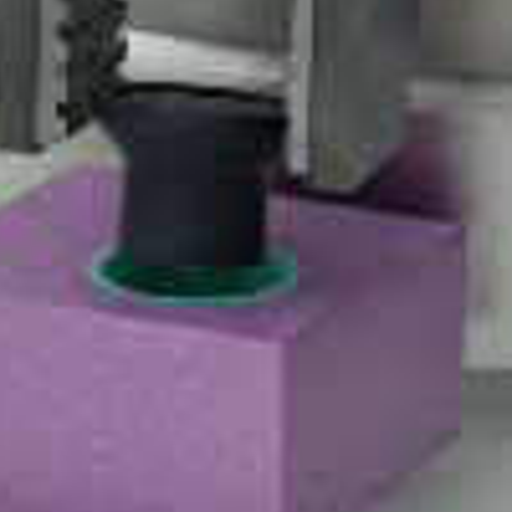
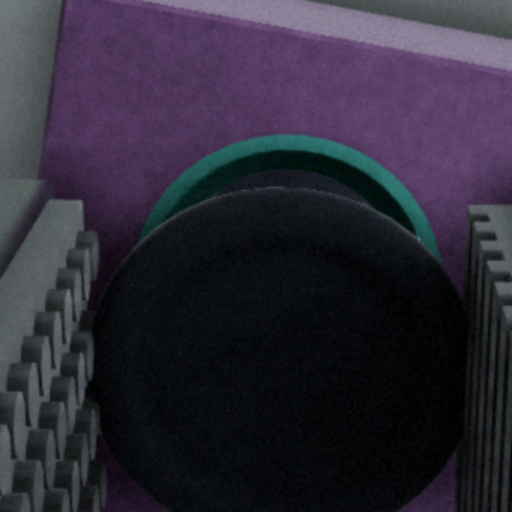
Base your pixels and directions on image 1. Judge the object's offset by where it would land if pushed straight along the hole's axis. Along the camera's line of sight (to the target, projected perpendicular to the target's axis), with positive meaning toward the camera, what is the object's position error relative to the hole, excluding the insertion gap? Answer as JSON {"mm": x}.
{"mm": 1.6}
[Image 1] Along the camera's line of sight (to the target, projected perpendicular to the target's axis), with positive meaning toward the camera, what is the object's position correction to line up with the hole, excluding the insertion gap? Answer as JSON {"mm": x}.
{"mm": -1.6}
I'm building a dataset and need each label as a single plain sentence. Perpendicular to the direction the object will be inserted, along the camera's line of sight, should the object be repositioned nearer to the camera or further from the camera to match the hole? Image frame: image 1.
It should be repositioned further from the camera.
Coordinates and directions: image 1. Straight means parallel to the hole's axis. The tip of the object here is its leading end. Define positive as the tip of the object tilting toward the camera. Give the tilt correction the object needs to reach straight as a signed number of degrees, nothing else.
-8
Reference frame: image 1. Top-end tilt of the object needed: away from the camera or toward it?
The top end needs tilting 8° toward the camera.
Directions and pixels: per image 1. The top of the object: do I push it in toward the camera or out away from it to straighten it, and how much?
In toward the camera, 8 degrees
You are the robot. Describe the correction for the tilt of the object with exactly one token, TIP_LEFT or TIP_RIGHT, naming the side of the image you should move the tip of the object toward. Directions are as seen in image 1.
TIP_RIGHT
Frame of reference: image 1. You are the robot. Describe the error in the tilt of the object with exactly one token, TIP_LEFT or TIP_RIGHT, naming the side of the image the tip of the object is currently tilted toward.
TIP_LEFT
